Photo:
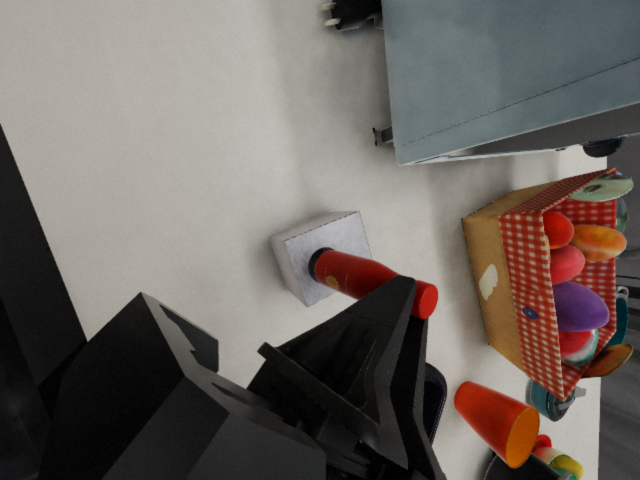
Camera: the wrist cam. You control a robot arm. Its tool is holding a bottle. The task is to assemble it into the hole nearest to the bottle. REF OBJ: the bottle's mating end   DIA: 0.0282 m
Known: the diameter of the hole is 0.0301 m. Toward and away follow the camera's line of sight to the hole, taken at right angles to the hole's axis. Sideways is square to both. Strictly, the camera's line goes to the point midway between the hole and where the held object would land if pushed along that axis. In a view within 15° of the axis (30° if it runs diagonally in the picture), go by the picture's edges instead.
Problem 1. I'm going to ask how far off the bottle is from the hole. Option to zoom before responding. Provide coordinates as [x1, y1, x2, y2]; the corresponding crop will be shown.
[230, 200, 430, 400]
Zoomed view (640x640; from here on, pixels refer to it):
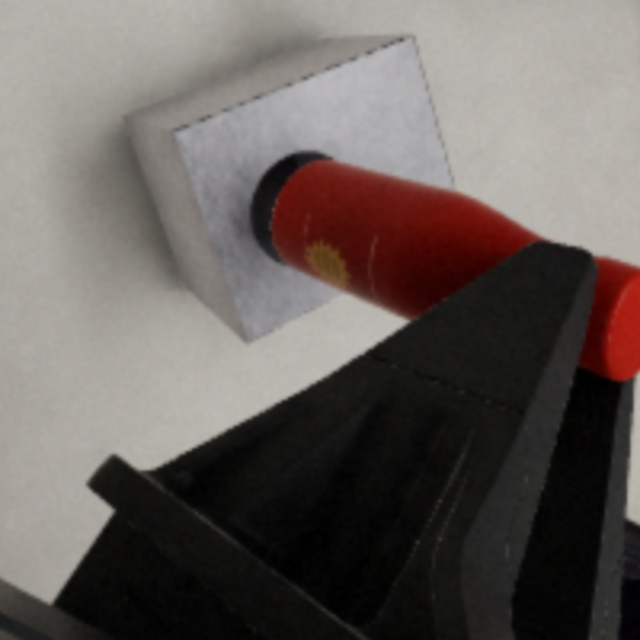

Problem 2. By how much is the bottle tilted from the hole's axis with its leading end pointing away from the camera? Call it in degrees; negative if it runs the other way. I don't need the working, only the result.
-13.7

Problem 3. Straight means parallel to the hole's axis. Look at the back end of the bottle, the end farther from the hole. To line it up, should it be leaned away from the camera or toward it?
Toward it

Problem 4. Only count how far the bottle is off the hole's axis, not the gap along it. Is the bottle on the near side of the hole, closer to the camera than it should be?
Yes

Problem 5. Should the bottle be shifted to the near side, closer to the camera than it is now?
No

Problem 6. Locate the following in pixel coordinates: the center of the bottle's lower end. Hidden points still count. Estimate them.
[313, 215]

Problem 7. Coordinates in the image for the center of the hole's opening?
[305, 209]

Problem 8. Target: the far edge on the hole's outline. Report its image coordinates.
[351, 229]

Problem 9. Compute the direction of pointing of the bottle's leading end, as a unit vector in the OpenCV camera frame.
[-0.62, -0.14, 0.77]

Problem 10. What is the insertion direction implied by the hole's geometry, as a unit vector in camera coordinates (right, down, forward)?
[-0.42, -0.09, 0.90]

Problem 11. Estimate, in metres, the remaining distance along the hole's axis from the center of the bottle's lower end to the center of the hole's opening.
0.0092 m

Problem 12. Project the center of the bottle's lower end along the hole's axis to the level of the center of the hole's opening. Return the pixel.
[297, 208]

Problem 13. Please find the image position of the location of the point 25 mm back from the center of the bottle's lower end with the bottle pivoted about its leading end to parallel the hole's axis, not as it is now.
[366, 237]
